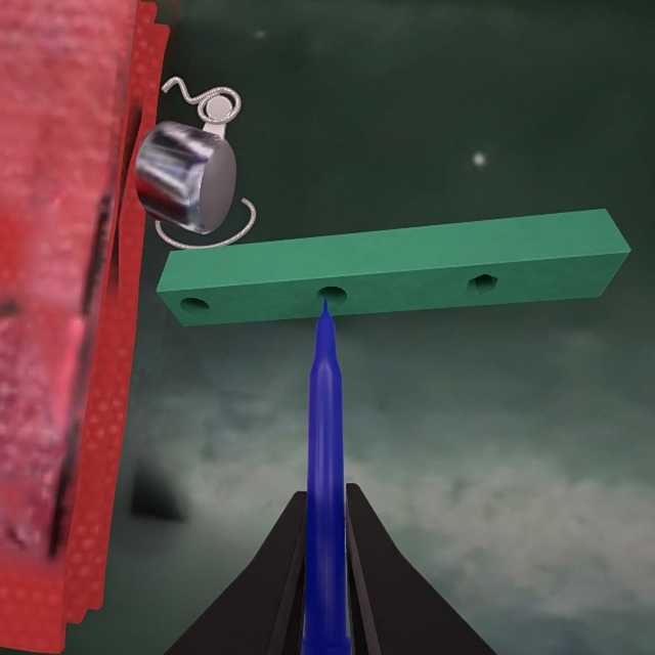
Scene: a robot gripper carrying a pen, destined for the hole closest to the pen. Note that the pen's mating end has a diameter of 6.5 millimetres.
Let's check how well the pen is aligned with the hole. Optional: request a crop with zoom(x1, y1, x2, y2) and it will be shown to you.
zoom(230, 240, 390, 400)
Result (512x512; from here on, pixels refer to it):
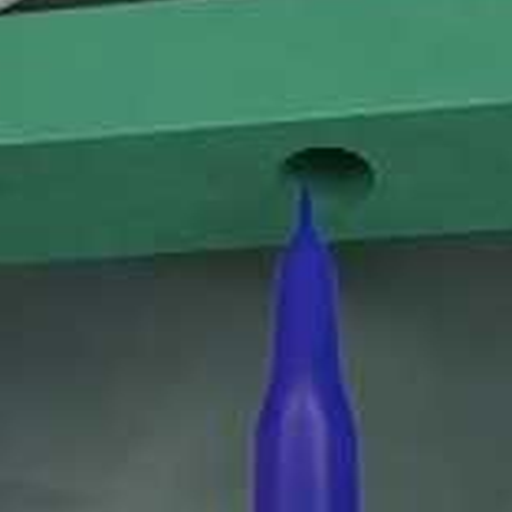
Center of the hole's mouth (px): (325, 179)
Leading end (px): (305, 188)
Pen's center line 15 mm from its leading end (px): (305, 320)
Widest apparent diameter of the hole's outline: 100 px
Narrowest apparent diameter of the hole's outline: 63 px
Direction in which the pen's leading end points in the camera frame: [0.00, -0.92, 0.39]
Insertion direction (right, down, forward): [0.02, -0.82, 0.57]
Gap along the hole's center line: 3.6 mm
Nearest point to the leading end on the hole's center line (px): (324, 204)
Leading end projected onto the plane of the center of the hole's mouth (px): (306, 162)
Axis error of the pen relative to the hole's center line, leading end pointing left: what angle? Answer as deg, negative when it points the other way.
1
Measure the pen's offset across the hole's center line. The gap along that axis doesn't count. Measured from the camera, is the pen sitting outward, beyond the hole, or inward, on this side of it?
Inward
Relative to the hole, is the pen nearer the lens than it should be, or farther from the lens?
Nearer
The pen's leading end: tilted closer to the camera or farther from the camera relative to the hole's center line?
Closer
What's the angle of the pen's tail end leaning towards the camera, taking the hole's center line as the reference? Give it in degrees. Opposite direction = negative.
-12
